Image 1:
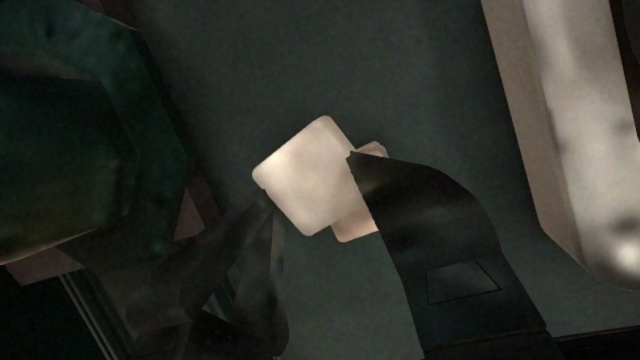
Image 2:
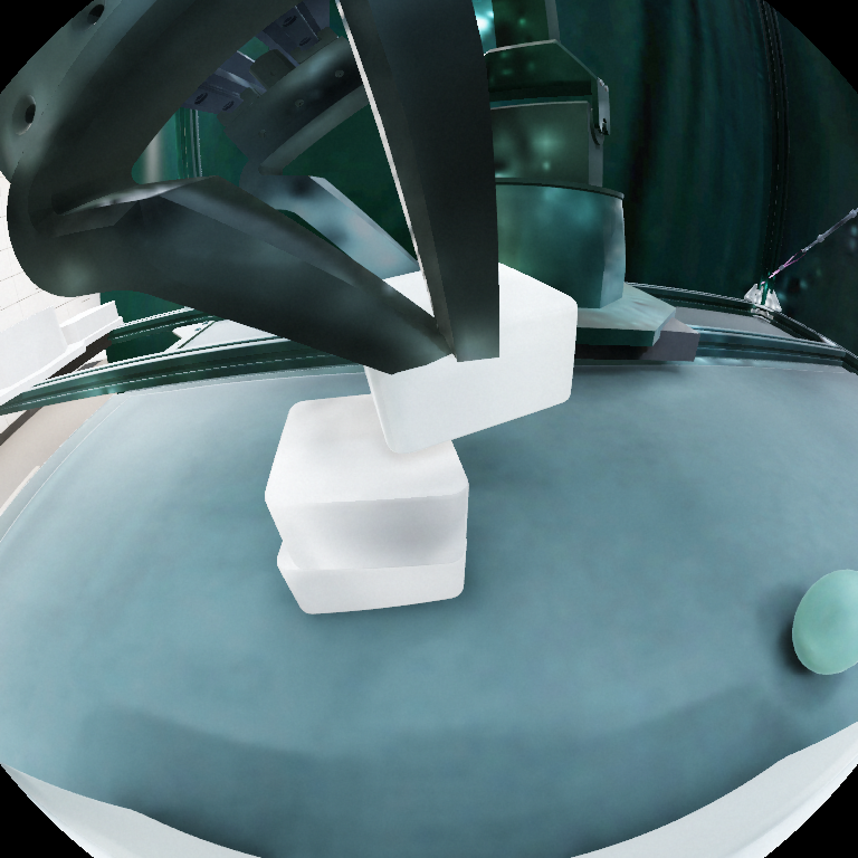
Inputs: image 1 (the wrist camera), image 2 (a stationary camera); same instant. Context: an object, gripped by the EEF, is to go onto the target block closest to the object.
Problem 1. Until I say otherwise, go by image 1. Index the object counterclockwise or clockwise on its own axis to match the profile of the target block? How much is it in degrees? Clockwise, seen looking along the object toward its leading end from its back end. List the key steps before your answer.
Across its leading end, its midline runs from (294, 137) to (345, 201)
Matched to the target block, that would run from (300, 133) to (339, 205)
So it's rolled about 10° counterclockwise
=> clockwise, 10°

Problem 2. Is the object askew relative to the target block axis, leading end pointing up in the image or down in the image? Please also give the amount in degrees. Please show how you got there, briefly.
Leading end at (320, 170)
20 mm back along its center line: (313, 183)
If it were straight, that would be at (307, 180)
The difference has a component of 2.1 px down in the image
At about 2.27 px/mm, that's 2.1 / 2.27 = 0.9 mm
Its back end leans asin(0.9 / 20) = 3° that way, so its leading end points up in the image
=> up, 3°

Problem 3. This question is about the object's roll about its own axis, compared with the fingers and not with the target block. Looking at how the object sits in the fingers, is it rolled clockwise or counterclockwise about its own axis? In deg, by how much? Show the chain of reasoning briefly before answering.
Across its leading end, its midline runs from (294, 137) to (345, 201)
Square in the fingers, that would run from (303, 131) to (336, 206)
So it's rolled about 16° counterclockwise
=> counterclockwise, 16°

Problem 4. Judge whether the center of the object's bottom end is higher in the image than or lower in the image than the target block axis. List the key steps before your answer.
Leading end at (320, 170), target block at (357, 200)
Gap along the axis ≈ 7.2 mm
Pushed straight on, it lands at (324, 167)
Its miss has a component of 30.0 px up in the image
Scale that way ≈ 1.86 px/mm
Offset = 30.0 / 1.86 = 16.1 mm
=> higher

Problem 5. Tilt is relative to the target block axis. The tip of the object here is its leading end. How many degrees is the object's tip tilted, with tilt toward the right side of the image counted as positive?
-7°

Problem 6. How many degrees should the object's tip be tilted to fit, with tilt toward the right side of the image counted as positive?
7°

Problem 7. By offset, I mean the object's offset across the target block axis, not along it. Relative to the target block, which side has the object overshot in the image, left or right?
Left

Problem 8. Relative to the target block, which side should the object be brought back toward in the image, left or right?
Right

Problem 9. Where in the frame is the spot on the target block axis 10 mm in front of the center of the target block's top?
(354, 206)

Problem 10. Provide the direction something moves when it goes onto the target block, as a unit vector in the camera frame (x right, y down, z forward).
[0.28, -0.26, 0.92]

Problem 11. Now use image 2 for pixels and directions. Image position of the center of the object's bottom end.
(455, 379)

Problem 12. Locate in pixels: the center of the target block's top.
(361, 435)

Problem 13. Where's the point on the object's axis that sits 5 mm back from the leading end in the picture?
(453, 360)

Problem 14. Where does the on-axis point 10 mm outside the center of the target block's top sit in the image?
(354, 394)

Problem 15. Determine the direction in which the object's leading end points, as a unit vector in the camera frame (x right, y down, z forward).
[0.12, 0.77, 0.63]

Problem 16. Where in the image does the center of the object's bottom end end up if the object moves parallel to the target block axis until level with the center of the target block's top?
(455, 406)

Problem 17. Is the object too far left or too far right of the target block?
right
